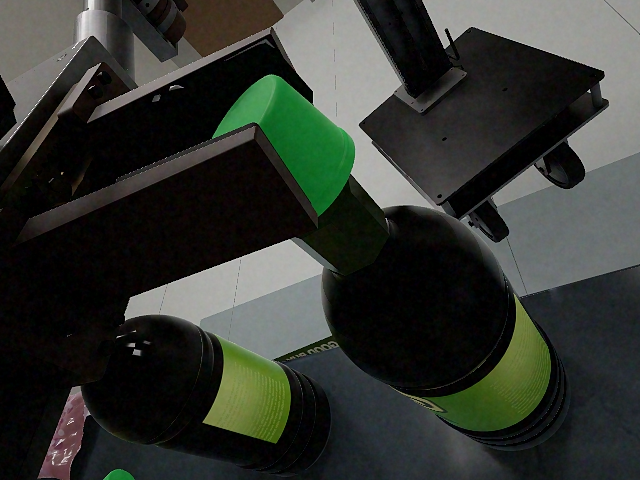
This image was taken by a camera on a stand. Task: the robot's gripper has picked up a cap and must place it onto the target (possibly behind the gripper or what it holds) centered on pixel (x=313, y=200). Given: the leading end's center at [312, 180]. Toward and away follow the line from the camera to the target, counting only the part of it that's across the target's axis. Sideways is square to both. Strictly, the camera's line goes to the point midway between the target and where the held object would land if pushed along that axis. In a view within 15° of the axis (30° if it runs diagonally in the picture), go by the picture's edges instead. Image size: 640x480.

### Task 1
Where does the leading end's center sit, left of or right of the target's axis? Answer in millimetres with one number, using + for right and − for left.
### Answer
3.7

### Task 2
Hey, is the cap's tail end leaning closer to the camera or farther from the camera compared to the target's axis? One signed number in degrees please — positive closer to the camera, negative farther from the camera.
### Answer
-5

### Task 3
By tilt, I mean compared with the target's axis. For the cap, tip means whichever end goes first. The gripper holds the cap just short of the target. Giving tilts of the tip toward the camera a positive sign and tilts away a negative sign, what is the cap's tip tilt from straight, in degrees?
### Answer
+5°

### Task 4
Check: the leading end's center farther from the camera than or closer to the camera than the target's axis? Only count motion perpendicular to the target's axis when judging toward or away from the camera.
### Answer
farther

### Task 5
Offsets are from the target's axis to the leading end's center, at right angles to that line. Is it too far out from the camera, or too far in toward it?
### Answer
Too far out from the camera, 1.0 mm.

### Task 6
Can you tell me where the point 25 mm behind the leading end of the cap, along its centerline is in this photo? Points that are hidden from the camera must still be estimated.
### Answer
[237, 122]

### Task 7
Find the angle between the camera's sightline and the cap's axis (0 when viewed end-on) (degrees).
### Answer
62°

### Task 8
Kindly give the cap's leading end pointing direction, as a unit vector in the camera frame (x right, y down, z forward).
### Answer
[0.69, 0.46, 0.56]

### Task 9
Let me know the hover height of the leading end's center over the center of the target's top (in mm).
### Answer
4.1 mm

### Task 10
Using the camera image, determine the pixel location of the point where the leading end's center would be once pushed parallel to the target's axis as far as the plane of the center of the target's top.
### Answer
[321, 189]
